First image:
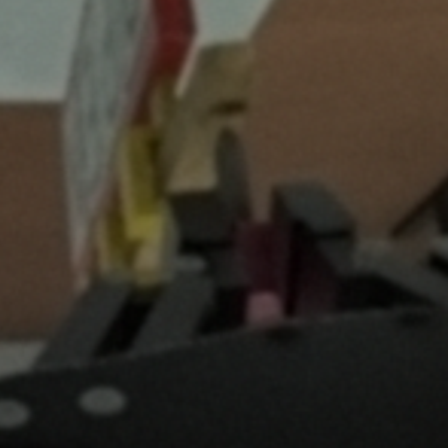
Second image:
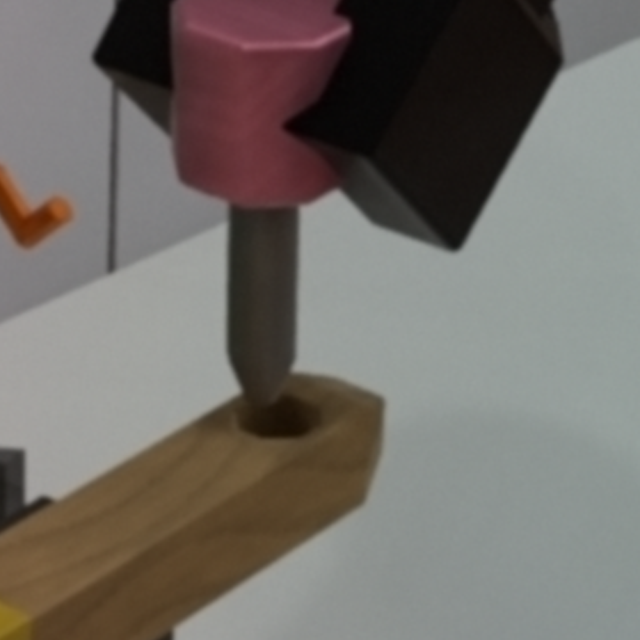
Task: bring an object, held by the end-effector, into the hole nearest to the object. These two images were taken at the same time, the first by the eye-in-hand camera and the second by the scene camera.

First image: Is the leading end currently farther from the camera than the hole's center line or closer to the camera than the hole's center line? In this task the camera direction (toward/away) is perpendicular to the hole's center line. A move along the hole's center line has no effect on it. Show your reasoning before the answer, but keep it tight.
The first image: leading end at (226, 128), hole at (225, 108)
The second image: leading end at (259, 401), hole at (276, 418)
Let g be the gap along the axis, d the offset away from the first image's camera, and s the offset to the right in the first image
s ≈ -0.4 mm
In the first image it looks 3.2 mm out along the axis: 0.92 g + 0.39 d = 3.2
In the second image it looks 1.2 mm out along the axis: 0.86 g - 0.47 d - 0.19 s = 1.2
Solving: g = 2.5 mm, d = 2.2 mm
Answer: Farther

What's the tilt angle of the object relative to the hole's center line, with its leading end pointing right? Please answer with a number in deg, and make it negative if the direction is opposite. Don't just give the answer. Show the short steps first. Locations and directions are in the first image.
Leading end at (226, 128)
20 mm back along its center line: (239, 240)
If it were straight, that would be at (243, 240)
The difference has a component of 3.3 px left
At about 6.45 px/mm, that's 3.3 / 6.45 = 0.5 mm
Its tail end leans asin(0.5 / 20) = 1° that way, so its leading end points right
Answer: +1
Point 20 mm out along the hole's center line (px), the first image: (243, 221)
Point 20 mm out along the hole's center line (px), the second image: (286, 182)
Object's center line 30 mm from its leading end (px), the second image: (267, 32)
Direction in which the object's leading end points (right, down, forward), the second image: [-0.08, 0.87, 0.48]
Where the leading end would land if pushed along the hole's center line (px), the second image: (258, 430)
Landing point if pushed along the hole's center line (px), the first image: (223, 114)
